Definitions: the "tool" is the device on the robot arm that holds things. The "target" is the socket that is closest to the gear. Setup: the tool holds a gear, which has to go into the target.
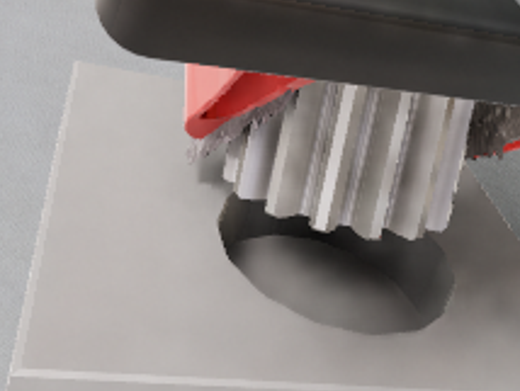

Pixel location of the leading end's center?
(337, 193)
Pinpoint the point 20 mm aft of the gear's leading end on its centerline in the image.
(359, 88)
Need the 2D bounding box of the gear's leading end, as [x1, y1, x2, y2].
[223, 154, 449, 241]
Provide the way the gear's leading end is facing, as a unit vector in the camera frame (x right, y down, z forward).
[-0.21, 0.97, 0.14]
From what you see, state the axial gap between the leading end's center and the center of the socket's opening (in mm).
9.3 mm
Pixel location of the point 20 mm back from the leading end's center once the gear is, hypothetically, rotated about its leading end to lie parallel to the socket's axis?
(371, 98)
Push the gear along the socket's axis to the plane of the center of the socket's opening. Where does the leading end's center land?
(322, 234)
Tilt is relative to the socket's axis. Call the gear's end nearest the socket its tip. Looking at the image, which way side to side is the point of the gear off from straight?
Right
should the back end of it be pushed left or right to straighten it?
right
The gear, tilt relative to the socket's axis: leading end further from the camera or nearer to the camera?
Nearer
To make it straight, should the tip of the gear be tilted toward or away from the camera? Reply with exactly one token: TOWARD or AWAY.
AWAY
